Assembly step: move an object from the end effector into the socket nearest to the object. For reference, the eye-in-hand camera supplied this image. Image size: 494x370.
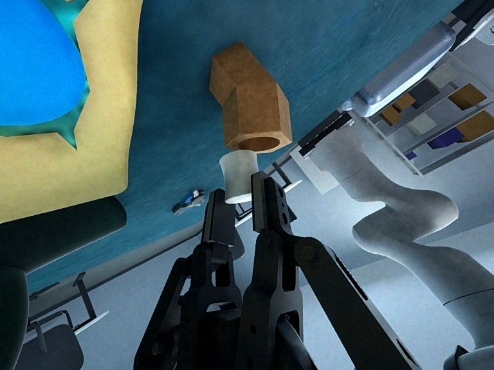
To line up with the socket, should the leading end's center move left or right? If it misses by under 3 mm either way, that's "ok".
Right
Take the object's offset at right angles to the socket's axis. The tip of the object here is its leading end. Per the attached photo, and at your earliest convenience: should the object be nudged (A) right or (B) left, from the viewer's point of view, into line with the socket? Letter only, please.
A
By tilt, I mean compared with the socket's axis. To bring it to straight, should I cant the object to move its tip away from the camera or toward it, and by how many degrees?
Tip toward the camera, 9°
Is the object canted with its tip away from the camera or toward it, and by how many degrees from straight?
Tip away from the camera, 9°
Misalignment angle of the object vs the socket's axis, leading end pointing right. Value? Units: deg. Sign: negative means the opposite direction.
-8
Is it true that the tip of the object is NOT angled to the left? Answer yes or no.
no
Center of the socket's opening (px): [258, 145]
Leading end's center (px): [238, 159]
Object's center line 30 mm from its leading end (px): [246, 197]
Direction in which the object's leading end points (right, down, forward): [-0.21, -0.95, 0.25]
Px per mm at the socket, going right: 1.3
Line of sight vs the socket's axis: 71 deg
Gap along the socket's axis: 8.8 mm
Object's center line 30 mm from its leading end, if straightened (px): [240, 198]
